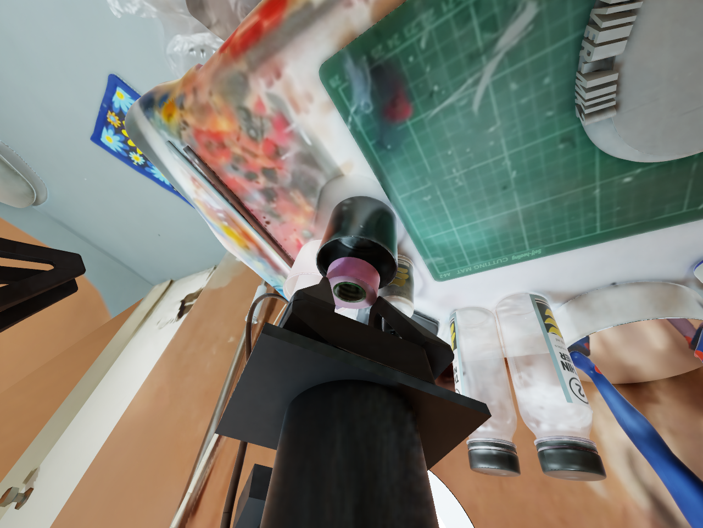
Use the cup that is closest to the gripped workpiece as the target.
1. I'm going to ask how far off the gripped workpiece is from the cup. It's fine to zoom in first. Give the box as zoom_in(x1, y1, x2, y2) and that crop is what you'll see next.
zoom_in(290, 210, 430, 350)
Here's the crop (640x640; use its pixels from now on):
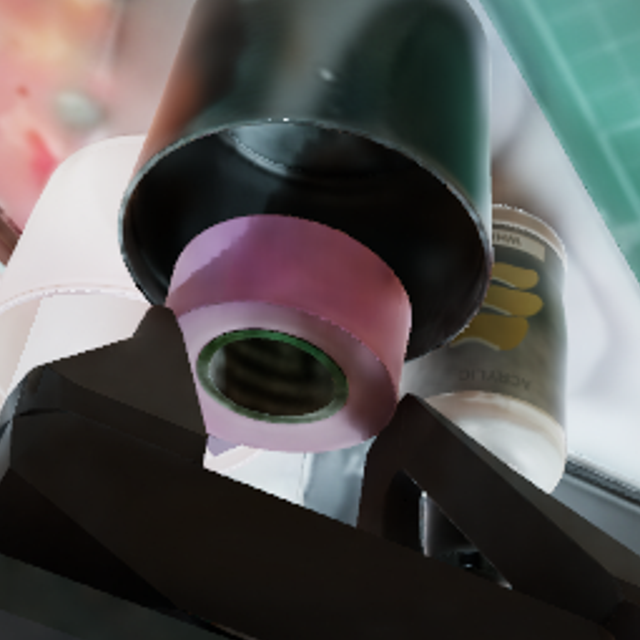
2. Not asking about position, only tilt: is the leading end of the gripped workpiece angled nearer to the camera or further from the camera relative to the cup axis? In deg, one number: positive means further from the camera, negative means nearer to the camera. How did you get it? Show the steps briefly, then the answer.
If it were straight, the gripped workpiece would be seen about 50° from end-on
It's seen about 51° from end-on
Its back end leans 51 - 50 = 1° further from the camera, so its leading end points nearer to the camera
Answer: -1
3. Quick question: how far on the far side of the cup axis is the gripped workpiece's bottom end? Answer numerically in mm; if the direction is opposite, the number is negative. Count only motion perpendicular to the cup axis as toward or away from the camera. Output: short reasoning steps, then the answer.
Leading end at (290, 298), cup at (301, 261)
Gap along the axis ≈ 4.4 mm
Pushed straight in, it lands at (294, 279)
Its miss has a component of 19.5 px further from the camera
Scale that way ≈ 3.78 px/mm
Offset = 19.5 / 3.78 = 5.2 mm
Answer: 5.2
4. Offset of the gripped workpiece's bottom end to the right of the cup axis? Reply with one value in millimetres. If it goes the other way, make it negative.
-0.7
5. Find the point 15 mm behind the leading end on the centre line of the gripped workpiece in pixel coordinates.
(275, 367)
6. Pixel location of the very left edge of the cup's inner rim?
(122, 228)
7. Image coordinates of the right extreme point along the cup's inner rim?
(481, 293)
